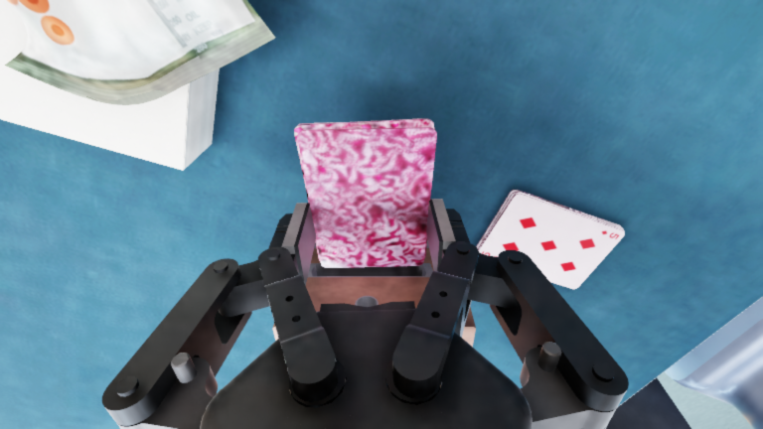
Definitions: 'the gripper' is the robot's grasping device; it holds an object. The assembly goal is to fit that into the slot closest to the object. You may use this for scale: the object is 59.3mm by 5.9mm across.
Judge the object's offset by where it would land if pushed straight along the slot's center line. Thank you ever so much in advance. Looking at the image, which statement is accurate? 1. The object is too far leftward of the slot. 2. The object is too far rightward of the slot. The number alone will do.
2
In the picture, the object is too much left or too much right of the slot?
Too much right
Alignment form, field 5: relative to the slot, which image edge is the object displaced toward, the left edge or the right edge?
Right edge
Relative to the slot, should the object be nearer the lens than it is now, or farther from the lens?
Nearer
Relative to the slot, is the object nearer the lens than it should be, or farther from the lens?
Farther
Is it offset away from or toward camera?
Away
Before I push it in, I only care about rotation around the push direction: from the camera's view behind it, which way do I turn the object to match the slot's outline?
Clockwise
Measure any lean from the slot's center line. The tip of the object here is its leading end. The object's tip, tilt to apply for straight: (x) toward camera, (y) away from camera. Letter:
x
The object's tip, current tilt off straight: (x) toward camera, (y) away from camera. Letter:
y
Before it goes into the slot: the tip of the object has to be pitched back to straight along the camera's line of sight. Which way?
Toward the lens
